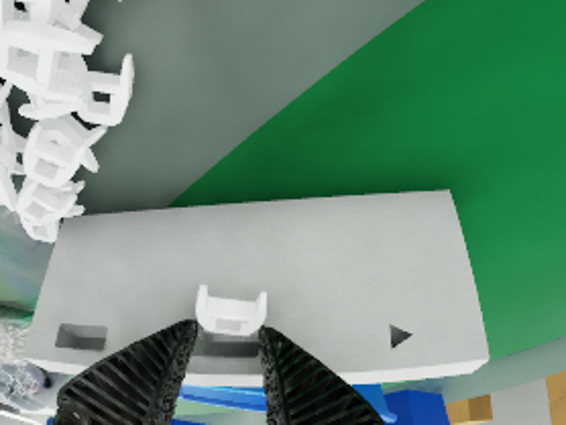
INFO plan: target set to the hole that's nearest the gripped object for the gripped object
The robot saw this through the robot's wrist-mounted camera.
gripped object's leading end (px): (228,326)
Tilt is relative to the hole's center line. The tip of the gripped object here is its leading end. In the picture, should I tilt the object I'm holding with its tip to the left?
No
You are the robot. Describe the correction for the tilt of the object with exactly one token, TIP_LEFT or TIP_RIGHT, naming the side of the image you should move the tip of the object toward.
TIP_RIGHT
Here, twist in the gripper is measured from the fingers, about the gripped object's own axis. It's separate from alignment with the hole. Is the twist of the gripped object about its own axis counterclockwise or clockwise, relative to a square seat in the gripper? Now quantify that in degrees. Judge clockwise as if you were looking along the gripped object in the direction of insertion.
0.6 deg clockwise
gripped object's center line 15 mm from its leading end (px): (230,313)
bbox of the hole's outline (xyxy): [190, 328, 259, 357]
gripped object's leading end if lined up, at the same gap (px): (219,335)
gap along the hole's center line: 9.2 mm
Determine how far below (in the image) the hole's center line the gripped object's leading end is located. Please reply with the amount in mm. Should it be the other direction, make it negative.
-3.6
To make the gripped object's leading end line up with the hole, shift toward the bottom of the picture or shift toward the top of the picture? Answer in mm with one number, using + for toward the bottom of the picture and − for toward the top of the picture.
3.6
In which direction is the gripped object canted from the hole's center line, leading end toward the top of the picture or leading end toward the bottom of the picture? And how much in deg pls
2.9 deg up
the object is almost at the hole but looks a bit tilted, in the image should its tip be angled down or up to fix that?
its tip should be angled down.
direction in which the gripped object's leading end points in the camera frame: [-0.10, 0.53, 0.84]
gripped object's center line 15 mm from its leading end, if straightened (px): (218,311)
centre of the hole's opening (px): (224,342)
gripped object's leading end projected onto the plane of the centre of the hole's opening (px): (233,333)
